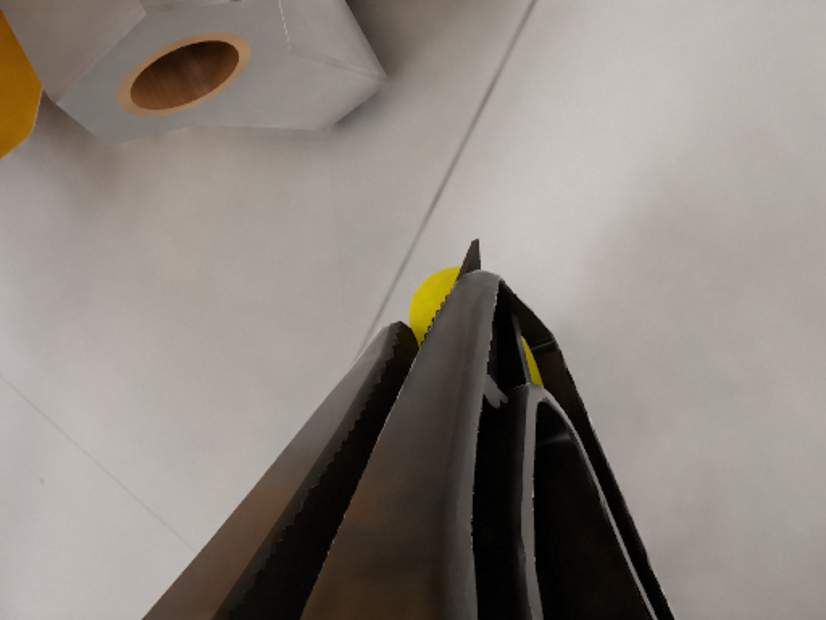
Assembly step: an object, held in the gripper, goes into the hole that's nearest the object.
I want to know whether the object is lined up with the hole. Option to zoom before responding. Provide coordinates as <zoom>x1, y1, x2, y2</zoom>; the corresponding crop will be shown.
<zoom>70, 0, 560, 490</zoom>
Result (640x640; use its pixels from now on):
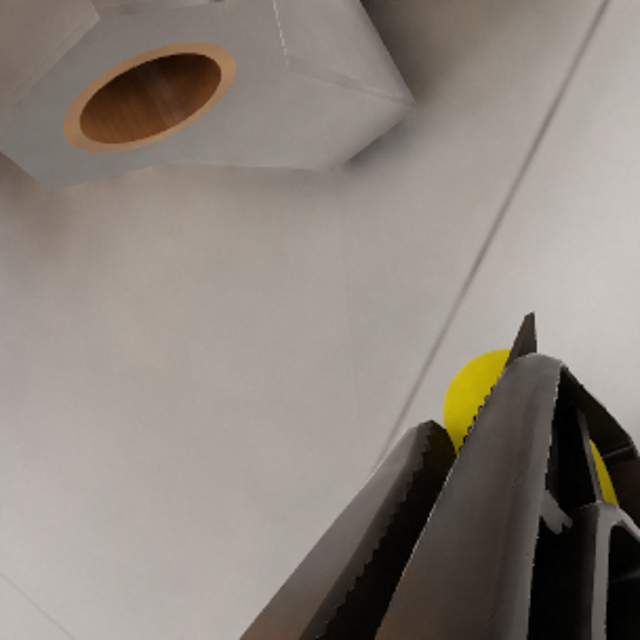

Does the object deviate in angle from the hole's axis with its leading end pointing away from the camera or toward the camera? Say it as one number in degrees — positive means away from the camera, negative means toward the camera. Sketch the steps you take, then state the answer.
If it were straight, the object would be seen about 87° from end-on
It's seen about 86° from end-on
Its tail end leans 87 - 86 = 1° toward the camera, so its leading end points away from the camera
Final answer: 1

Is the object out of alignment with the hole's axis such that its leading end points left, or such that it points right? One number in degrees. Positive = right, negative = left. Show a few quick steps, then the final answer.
Leading end at (482, 353)
10 mm back along its center line: (531, 469)
If it were straight, that would be at (543, 463)
The difference has a component of 12.9 px left
At about 12.49 px/mm, that's 12.9 / 12.49 = 1.0 mm
Its tail end leans asin(1.0 / 10) = 6° that way, so its leading end points right
Final answer: 6

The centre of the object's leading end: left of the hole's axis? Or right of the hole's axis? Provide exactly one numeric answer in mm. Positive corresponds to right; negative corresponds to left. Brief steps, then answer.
Leading end at (482, 353), hole at (152, 100)
Gap along the axis ≈ 31.0 mm
Pushed straight in, it lands at (296, 16)
Its miss has a component of 167.0 px right
Scale that way ≈ 12.36 px/mm
Offset = 167.0 / 12.36 = 13.5 mm
Final answer: 13.5

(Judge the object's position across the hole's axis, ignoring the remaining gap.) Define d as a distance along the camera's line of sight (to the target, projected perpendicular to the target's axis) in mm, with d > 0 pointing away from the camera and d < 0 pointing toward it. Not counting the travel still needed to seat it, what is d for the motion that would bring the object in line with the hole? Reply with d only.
1.1
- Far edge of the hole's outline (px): (174, 126)
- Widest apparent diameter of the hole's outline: 152 px
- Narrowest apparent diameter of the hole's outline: 71 px
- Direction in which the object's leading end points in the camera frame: [-0.39, -0.92, 0.03]
